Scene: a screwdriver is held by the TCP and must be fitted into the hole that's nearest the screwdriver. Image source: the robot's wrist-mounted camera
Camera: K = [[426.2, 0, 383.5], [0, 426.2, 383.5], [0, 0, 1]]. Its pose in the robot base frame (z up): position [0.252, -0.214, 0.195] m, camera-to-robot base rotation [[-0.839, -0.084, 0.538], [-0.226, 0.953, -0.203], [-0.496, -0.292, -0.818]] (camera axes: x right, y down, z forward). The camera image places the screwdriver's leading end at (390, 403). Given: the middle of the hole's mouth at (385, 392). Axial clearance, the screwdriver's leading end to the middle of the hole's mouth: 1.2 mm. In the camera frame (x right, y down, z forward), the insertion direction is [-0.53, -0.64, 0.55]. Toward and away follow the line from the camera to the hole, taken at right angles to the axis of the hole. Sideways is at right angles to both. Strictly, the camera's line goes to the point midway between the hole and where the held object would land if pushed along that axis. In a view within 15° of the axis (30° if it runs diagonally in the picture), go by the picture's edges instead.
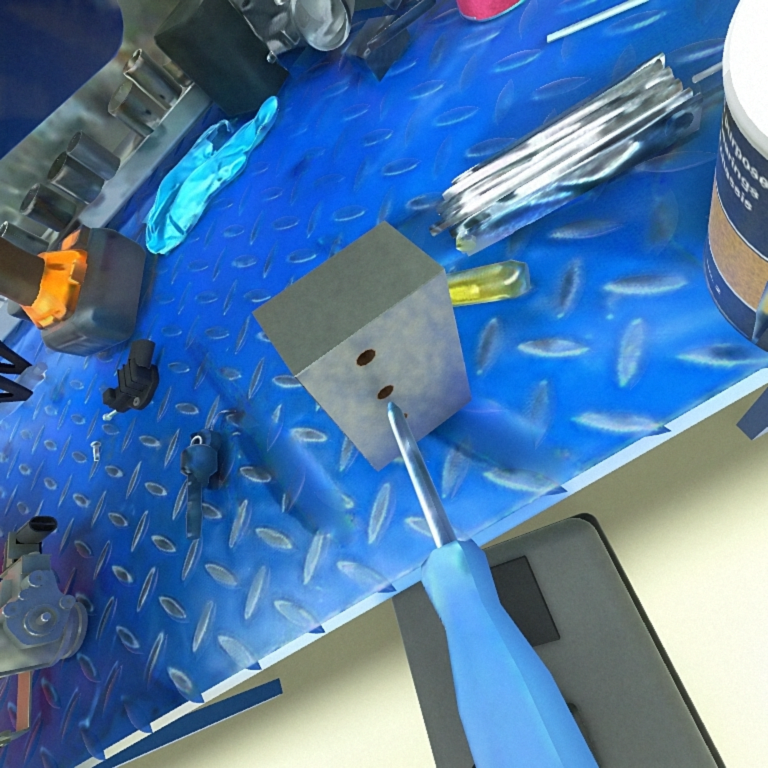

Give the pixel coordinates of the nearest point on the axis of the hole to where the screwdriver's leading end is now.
(387, 394)

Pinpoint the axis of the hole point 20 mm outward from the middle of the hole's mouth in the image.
(415, 429)

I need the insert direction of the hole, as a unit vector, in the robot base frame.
[0.80, -0.60, 0.00]

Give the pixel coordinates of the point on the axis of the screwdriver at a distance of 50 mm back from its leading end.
(429, 498)

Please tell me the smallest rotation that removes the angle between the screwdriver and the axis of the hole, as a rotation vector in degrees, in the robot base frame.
[-15, -20, 5]

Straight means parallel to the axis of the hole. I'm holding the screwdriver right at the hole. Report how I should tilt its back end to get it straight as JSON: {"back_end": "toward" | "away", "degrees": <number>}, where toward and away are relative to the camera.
{"back_end": "away", "degrees": 23.0}

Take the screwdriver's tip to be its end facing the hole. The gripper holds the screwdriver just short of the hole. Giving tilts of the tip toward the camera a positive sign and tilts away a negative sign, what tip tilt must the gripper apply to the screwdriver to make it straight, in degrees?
+23.0°

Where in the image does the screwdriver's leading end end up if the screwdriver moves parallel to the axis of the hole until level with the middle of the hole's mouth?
(389, 401)

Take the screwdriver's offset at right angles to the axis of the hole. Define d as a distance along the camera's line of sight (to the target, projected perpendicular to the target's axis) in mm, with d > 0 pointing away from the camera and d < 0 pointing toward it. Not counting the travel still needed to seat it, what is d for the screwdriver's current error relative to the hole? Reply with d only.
7

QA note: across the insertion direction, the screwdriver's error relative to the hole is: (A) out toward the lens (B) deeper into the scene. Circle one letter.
B

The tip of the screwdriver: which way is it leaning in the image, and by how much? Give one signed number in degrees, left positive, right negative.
-10.0°

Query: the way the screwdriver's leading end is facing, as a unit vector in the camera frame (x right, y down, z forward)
[-0.22, -0.52, 0.82]

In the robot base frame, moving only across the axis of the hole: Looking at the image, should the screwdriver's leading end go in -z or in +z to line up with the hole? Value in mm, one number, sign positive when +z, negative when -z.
+7
